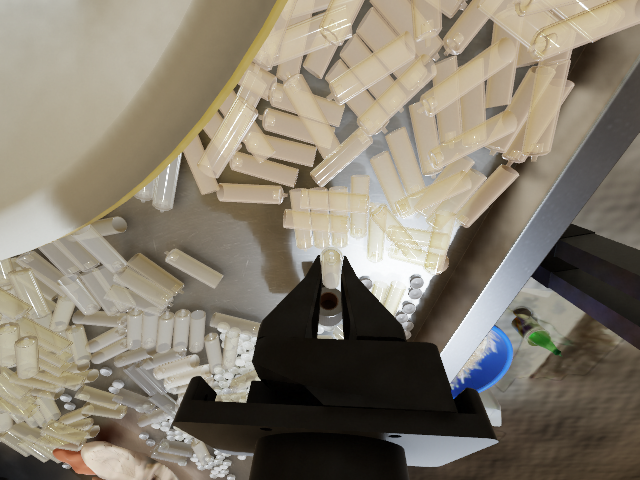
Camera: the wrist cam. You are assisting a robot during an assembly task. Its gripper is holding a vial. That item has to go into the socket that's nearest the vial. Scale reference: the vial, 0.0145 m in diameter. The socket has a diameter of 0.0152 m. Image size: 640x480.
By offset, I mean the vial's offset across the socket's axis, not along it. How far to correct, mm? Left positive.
2 mm
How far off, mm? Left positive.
-2 mm
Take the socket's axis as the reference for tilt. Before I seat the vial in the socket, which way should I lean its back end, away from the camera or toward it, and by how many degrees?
Away from the camera, by 16 degrees.
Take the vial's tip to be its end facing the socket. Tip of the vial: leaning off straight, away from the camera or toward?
Away
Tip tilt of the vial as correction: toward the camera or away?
As correction, the tip should be tilted 16° toward the camera.
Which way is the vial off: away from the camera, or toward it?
away
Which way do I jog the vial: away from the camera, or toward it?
toward
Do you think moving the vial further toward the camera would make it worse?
No
